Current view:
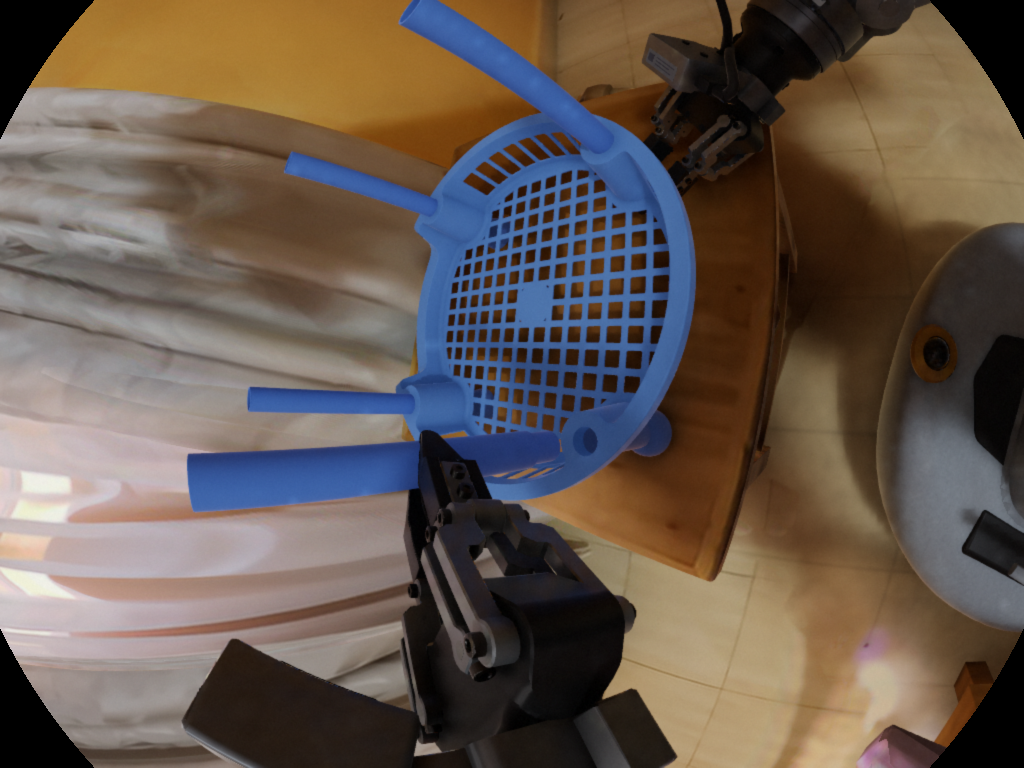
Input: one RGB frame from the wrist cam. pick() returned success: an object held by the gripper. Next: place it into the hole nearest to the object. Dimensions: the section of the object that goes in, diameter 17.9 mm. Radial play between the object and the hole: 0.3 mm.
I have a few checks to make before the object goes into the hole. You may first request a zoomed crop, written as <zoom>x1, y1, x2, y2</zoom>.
<zoom>440, 330, 640, 530</zoom>
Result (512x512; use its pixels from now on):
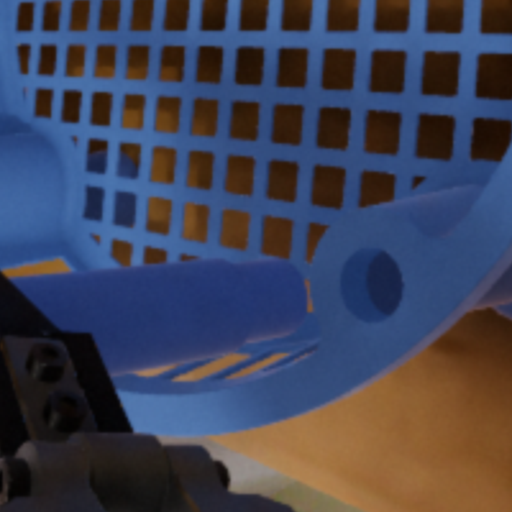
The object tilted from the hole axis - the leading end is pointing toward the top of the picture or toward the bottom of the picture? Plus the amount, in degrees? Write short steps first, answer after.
Leading end at (281, 296)
50 mm back along its center line: (108, 322)
If it were straight, that would be at (119, 313)
The difference has a component of 7.6 px toward the bottom of the picture
At about 5.13 px/mm, that's 7.6 / 5.13 = 1.5 mm
Its rear end leans asin(1.5 / 50) = 2° that way, so its leading end points toward the top of the picture
Answer: 2° up
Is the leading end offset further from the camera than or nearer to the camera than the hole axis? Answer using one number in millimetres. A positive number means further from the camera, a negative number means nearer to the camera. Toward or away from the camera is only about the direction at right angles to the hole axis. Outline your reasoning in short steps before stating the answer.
Leading end at (281, 296), hole at (370, 285)
Gap along the axis ≈ 29.5 mm
Pushed straight in, it lands at (354, 288)
Its miss has a component of 16.7 px further from the camera
Scale that way ≈ 3.3 px/mm
Offset = 16.7 / 3.3 = 5.1 mm
Answer: 5.1
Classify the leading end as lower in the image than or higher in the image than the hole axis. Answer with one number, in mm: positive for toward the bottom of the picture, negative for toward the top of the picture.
0.2
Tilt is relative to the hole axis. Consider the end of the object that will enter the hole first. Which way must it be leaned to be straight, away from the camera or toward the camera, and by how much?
Away from the camera, 4°
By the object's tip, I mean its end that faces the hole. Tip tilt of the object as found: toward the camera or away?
As found, the tip is tilted 4° toward the camera.
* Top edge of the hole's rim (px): (366, 247)
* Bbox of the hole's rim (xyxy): [340, 248, 402, 322]
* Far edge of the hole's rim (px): (340, 289)
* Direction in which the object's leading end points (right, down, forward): [0.74, 0.01, 0.67]
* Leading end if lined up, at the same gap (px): (298, 293)
